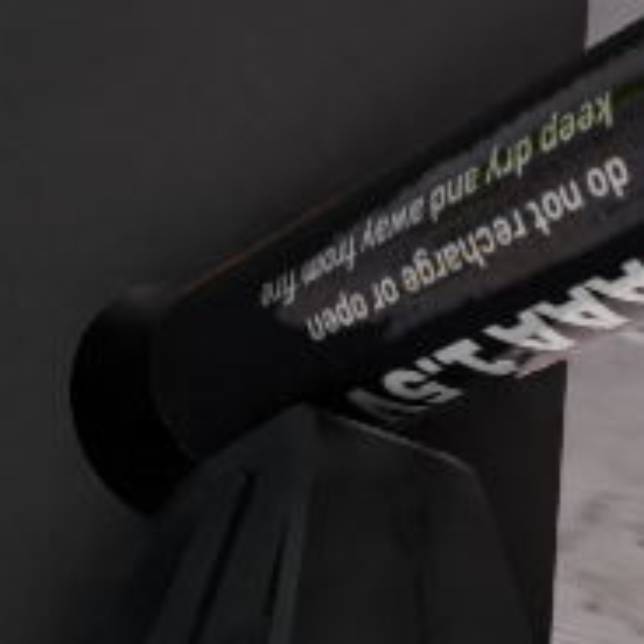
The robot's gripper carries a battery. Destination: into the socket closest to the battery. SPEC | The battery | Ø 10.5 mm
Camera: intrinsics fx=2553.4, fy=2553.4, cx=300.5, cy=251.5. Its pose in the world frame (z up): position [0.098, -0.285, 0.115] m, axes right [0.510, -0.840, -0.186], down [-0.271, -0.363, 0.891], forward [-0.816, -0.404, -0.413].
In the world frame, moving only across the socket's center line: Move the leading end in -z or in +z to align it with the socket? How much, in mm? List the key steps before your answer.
Move down in the image ≈ -0.1 mm, along [0.00, -0.67, 0.74]
Move away from the camera ≈ -1.6 mm, along [0.00, -0.74, -0.67]
z: -0.1 × 0.74 + -1.6 × -0.67 = 1.0 mm
Final answer: +z, 1.0 mm
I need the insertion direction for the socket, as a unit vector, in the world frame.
[-1.00, 0.00, 0.00]
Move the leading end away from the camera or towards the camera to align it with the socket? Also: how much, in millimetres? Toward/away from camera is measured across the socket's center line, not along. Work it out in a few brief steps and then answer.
Leading end at (228, 386), socket at (183, 404)
Gap along the axis ≈ 1.8 mm
Pushed straight in, it lands at (210, 395)
Its miss has a component of 27.7 px away from the camera
Scale that way ≈ 17.18 px/mm
Offset = 27.7 / 17.18 = 1.6 mm
Final answer: Towards, 1.6 mm
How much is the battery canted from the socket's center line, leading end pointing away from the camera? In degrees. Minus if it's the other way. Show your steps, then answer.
If it were straight, the battery would be seen about 33° from end-on
It's seen about 32° from end-on
Its rear end leans 33 - 32 = 1° towards the camera, so its leading end points away from the camera
Final answer: 1
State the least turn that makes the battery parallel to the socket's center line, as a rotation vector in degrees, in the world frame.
[0, -1, -1]
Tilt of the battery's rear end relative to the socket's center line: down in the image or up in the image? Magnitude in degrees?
Up, 1°
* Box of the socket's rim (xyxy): [70, 282, 292, 528]
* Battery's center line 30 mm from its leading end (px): (587, 203)
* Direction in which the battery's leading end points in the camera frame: [-0.50, 0.29, 0.82]
